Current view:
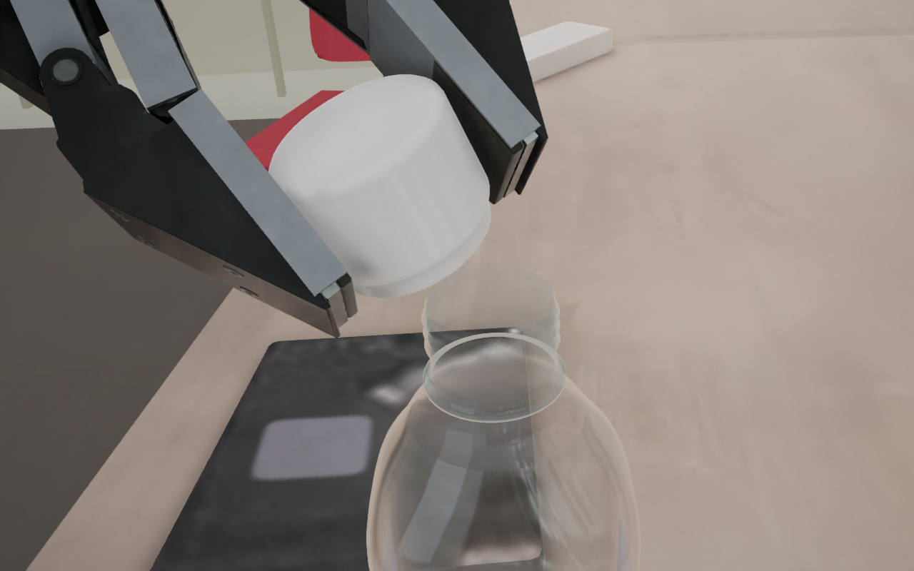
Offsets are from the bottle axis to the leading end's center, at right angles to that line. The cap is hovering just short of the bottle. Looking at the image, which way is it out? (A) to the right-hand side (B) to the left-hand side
B

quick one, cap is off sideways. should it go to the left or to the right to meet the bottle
to the right

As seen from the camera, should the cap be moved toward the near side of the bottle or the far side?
far

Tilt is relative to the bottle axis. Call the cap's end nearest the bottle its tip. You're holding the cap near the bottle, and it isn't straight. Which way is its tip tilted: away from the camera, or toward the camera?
away

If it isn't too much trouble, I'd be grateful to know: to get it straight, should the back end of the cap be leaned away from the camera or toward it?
Away

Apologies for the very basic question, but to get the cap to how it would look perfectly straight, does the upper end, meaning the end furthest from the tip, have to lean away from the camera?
Yes

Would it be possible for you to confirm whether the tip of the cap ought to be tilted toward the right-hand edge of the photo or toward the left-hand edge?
It ought to be tilted toward the left-hand edge.

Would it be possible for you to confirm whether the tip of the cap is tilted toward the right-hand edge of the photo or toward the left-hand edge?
It is tilted toward the right-hand edge.
